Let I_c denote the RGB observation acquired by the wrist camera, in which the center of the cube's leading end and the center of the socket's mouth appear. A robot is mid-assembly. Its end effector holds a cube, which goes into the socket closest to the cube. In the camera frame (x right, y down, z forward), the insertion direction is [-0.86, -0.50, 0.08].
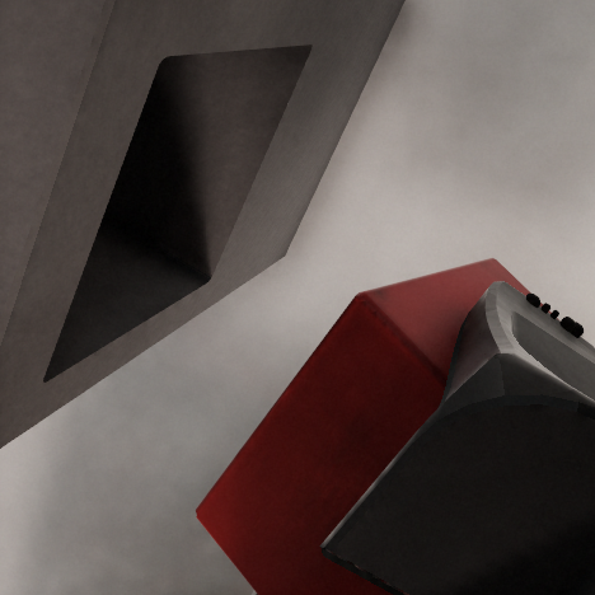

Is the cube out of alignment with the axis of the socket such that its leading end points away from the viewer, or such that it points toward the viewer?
Away

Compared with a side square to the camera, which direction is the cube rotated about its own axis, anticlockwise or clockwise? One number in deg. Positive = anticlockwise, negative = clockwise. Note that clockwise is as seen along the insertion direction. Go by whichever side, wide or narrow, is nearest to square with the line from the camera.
32

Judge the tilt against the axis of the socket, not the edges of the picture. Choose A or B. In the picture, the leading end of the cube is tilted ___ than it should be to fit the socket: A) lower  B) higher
B

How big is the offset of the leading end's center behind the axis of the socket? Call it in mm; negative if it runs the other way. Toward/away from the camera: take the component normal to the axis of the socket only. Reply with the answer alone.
15.1

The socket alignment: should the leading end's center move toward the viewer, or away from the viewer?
Toward

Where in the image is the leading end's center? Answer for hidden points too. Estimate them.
(353, 373)

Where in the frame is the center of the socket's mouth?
(191, 196)

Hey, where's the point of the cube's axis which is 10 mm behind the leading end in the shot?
(393, 415)

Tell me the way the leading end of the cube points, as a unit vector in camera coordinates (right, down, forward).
[-0.69, -0.68, 0.27]

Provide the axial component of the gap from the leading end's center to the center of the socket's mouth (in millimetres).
35.7

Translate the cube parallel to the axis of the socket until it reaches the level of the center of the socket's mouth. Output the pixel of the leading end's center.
(181, 270)
